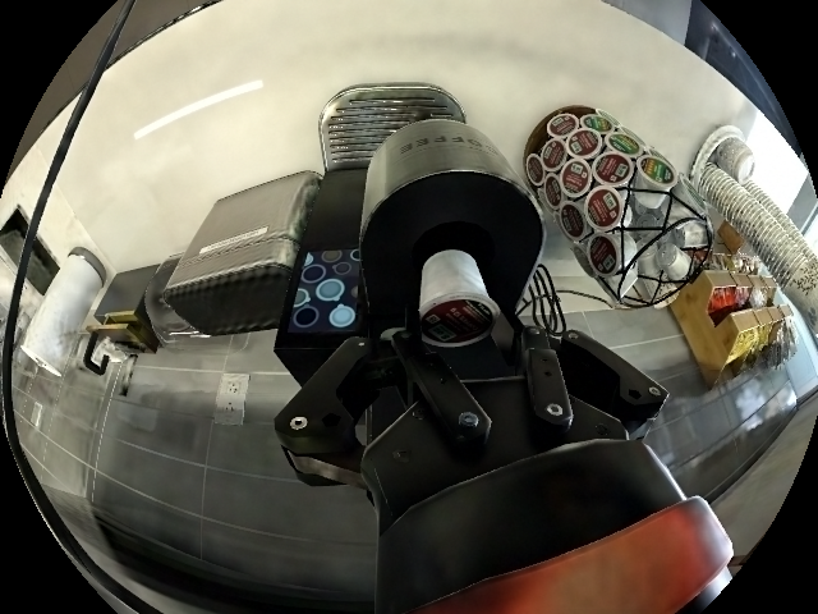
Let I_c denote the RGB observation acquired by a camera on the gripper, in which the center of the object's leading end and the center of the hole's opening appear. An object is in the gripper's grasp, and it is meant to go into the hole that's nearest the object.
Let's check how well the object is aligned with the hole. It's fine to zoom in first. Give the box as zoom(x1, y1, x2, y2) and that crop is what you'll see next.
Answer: zoom(390, 170, 560, 340)
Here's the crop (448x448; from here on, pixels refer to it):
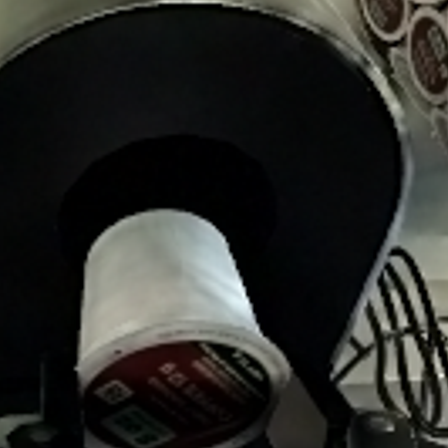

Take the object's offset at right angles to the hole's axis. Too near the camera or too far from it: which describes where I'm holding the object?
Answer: Too far from it.

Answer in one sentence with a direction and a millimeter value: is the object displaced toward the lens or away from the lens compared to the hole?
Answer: It is displaced 9.0 mm away from the lens.

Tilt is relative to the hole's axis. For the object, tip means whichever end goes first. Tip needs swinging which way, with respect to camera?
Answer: Toward the camera.

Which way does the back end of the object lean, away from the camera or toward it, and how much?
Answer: Toward the camera, 3.7 degrees.

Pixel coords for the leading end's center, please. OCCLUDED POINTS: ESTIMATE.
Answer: [156, 260]

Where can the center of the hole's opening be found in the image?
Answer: [168, 224]

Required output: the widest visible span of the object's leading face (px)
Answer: 139 px

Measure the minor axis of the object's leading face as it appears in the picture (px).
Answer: 100 px

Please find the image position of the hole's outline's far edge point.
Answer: [183, 296]

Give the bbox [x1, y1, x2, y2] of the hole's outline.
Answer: [56, 134, 277, 299]

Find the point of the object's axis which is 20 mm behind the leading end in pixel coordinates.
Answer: [165, 318]

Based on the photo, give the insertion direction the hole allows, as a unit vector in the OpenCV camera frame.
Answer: [-0.05, -0.80, 0.60]

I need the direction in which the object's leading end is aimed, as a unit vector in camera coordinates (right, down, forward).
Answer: [0.00, -0.77, 0.64]

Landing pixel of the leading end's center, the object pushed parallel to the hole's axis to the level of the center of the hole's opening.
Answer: [155, 253]

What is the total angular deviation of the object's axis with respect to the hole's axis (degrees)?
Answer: 4.2°
